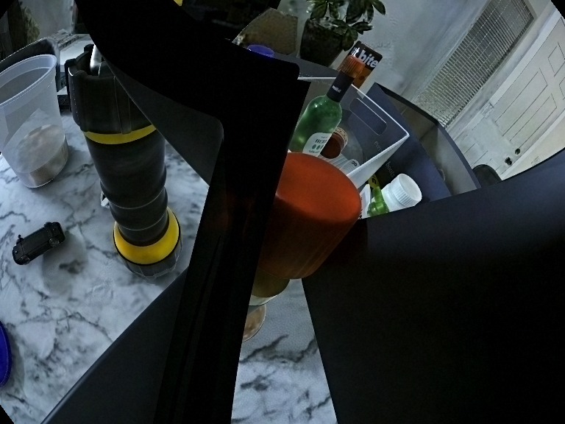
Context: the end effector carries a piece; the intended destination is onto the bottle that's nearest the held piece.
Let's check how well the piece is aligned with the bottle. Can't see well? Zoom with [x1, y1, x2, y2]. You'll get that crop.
[200, 160, 370, 330]
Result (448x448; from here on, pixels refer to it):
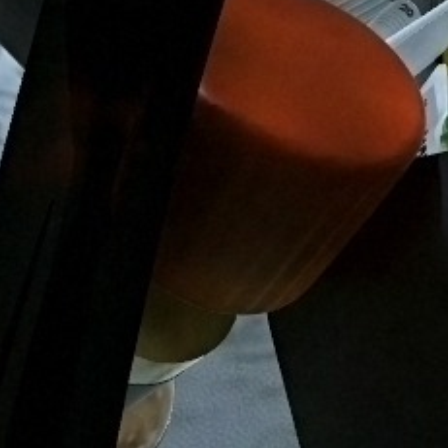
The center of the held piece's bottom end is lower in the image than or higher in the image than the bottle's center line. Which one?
Higher
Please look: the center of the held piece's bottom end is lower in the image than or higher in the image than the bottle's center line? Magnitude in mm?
1.5 mm higher
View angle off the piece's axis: 42°
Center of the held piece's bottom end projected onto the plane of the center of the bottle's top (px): [170, 276]
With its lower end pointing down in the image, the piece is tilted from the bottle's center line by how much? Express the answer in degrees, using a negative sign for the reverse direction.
+10
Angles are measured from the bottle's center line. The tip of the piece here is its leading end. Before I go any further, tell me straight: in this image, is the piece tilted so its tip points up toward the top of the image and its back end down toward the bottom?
No
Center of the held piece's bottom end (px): [221, 215]
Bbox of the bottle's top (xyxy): [87, 215, 238, 363]
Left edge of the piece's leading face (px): [109, 196]
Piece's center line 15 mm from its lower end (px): [278, 116]
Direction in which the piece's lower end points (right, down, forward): [-0.33, 0.67, 0.67]
